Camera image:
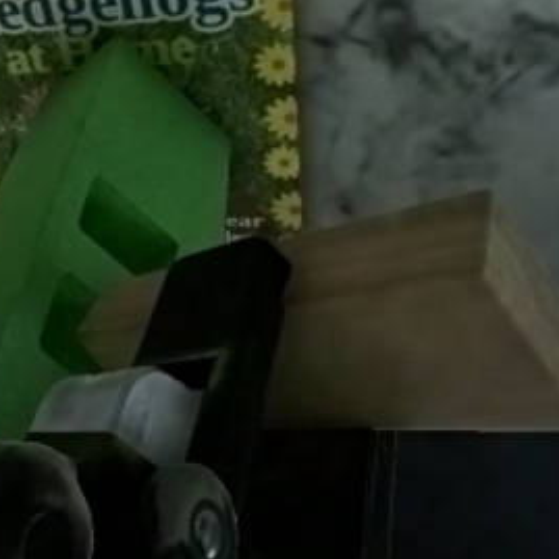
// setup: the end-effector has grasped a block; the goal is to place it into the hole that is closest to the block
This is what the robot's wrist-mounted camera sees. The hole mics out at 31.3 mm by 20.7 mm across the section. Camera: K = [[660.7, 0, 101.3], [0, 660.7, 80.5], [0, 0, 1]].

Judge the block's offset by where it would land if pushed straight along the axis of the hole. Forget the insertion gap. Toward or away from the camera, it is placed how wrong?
Too much toward the camera
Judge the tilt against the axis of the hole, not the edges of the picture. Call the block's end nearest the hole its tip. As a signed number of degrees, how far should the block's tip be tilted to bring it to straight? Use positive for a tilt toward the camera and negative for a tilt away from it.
+9.3°
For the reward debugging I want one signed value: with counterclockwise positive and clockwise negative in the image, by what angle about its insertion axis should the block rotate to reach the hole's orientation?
12.0°
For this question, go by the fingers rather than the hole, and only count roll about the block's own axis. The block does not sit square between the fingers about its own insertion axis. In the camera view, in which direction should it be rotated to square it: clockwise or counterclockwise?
Counterclockwise
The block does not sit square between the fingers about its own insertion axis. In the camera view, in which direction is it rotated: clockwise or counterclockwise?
Clockwise
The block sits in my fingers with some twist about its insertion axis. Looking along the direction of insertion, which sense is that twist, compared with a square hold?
Clockwise
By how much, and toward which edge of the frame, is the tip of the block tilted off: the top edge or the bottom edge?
10.1° toward the top edge
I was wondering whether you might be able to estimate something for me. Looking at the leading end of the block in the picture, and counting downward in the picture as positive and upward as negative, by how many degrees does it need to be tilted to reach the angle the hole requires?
+10.1°
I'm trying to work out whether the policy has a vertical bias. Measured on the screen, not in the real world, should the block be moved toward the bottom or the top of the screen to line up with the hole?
Top
